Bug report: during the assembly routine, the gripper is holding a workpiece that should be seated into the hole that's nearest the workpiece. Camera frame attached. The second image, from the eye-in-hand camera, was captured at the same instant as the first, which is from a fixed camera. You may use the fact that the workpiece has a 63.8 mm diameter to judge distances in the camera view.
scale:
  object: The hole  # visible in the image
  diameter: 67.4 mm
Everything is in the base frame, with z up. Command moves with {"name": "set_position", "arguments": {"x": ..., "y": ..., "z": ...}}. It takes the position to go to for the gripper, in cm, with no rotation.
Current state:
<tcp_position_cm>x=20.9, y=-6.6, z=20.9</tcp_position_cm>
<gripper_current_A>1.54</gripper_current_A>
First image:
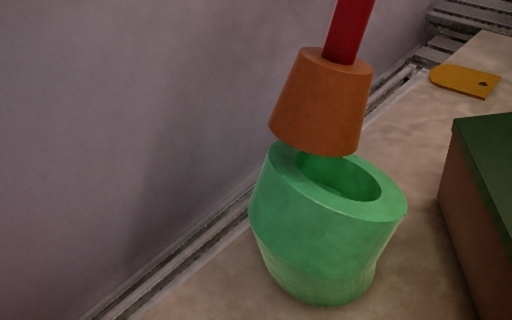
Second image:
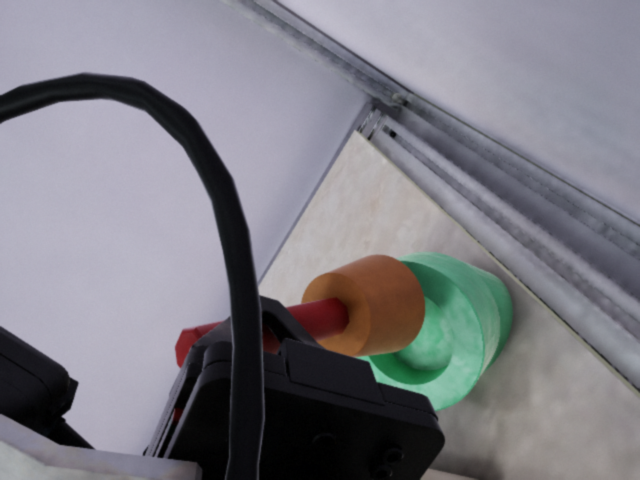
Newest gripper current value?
1.54 A

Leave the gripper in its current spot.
{"name": "set_position", "arguments": {"x": 20.9, "y": -6.6, "z": 20.9}}
